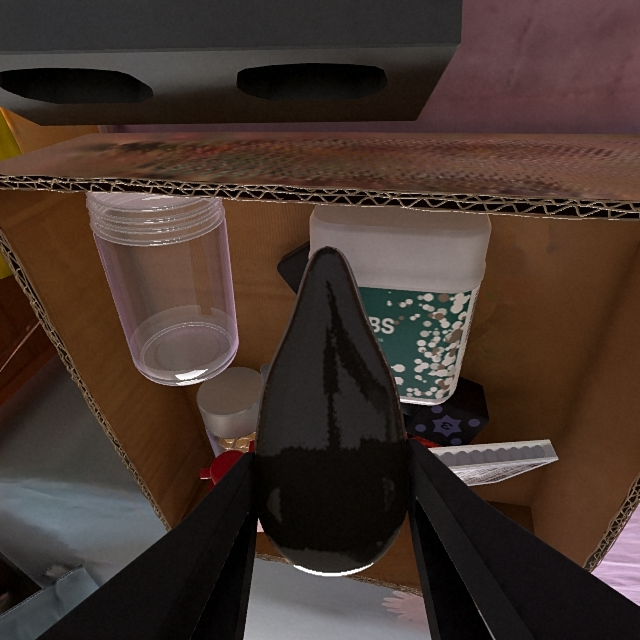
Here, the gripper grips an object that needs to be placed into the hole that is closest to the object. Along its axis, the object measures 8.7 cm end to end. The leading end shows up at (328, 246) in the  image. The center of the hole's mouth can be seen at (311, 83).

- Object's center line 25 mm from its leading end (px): (329, 336)
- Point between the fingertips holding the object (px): (330, 462)
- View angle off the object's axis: 76°
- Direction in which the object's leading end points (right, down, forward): [-0.01, -1.00, 0.07]
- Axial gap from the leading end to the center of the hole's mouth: 0.0439 m
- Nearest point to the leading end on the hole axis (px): (312, 247)
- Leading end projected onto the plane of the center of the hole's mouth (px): (328, 78)
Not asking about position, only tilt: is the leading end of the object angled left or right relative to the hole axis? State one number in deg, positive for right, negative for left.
0
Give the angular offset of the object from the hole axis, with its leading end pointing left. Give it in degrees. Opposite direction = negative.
0
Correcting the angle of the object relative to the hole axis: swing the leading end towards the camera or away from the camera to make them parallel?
Towards
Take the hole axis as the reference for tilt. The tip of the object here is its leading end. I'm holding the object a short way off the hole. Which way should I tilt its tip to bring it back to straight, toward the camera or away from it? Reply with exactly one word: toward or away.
toward
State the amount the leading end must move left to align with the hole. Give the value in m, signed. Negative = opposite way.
0.0044
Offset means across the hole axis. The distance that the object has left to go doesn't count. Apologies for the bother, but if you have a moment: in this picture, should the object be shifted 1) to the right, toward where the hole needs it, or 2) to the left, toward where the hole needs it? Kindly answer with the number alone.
2
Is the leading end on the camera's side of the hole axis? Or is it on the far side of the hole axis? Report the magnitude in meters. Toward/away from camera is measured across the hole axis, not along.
0.0030 m to the camera's side
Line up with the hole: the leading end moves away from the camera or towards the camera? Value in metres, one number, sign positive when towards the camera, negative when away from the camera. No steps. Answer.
-0.0030
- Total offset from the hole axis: 0.0053 m
